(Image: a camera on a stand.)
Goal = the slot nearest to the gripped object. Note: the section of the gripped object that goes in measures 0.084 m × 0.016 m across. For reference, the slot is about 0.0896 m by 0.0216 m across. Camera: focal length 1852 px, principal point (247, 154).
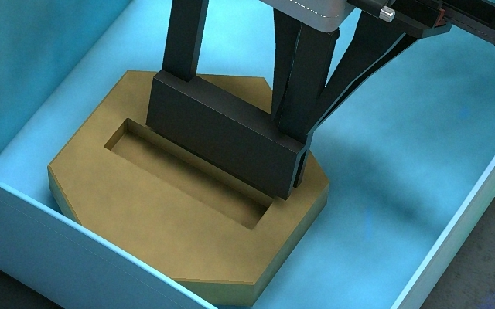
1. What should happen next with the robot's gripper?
Tilt the gripped object's top 7 degrees to the left and 12 degrees toward the viewer, pivoting on its bottom. Shift the gripped object 17 mm to the left and 9 mm toward the viewer. Then push it straight in.
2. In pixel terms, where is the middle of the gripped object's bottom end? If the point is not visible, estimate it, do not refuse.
(222, 154)
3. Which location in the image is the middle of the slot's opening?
(188, 172)
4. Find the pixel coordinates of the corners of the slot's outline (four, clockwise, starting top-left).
(127, 117), (274, 199), (251, 230), (103, 146)
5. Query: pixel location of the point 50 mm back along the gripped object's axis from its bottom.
(236, 83)
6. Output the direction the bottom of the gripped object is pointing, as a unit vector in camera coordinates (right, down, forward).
[-0.15, 0.69, 0.71]
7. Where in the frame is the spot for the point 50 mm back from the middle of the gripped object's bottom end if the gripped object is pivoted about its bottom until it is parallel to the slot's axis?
(224, 98)
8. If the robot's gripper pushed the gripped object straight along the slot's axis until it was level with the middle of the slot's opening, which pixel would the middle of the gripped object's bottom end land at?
(222, 158)
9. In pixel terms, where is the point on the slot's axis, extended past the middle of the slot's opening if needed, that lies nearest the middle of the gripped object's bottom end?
(188, 169)
